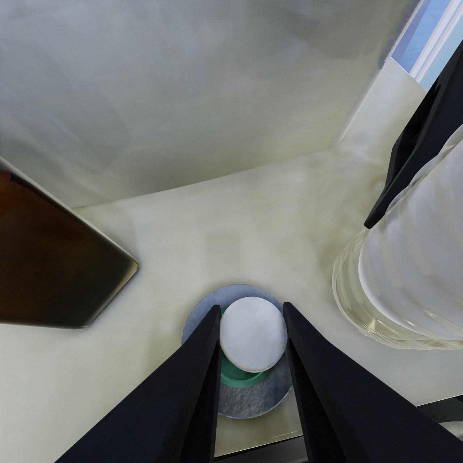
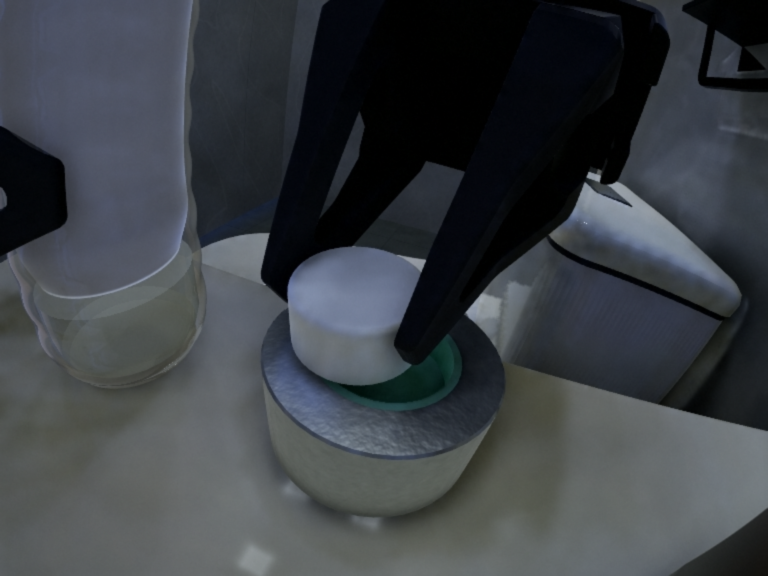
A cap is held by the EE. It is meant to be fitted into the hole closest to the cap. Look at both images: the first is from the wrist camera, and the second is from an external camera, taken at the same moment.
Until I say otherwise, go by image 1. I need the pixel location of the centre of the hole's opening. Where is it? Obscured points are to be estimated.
(239, 343)

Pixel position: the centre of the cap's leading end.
(252, 335)

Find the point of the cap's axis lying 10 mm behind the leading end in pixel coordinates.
(252, 332)

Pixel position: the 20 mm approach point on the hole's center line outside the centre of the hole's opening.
(236, 343)

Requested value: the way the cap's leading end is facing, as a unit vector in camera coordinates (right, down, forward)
[0.09, 0.54, 0.84]

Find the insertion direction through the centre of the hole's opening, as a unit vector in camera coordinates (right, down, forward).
[0.09, 0.45, 0.89]

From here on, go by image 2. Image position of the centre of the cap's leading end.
(356, 333)

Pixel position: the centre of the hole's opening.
(387, 349)

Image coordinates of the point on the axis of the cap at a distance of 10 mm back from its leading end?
(358, 300)

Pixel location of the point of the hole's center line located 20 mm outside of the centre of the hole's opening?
(401, 278)

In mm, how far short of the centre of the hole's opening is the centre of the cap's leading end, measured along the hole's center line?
3.4 mm

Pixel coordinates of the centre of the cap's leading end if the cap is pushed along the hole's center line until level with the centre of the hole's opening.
(355, 344)

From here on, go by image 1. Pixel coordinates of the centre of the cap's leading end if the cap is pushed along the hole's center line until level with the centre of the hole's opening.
(252, 335)

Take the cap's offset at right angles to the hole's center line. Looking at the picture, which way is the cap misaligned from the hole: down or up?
Up

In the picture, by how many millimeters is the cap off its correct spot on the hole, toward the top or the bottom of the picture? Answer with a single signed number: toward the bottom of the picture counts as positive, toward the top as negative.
-3.3 mm

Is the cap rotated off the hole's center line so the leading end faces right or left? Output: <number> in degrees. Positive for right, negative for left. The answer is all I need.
0

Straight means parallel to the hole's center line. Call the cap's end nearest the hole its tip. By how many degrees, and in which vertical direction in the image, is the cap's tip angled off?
6° down

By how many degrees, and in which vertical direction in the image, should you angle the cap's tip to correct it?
6° up

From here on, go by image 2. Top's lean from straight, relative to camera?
6° toward the camera.

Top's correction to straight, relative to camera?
6° away from the camera.
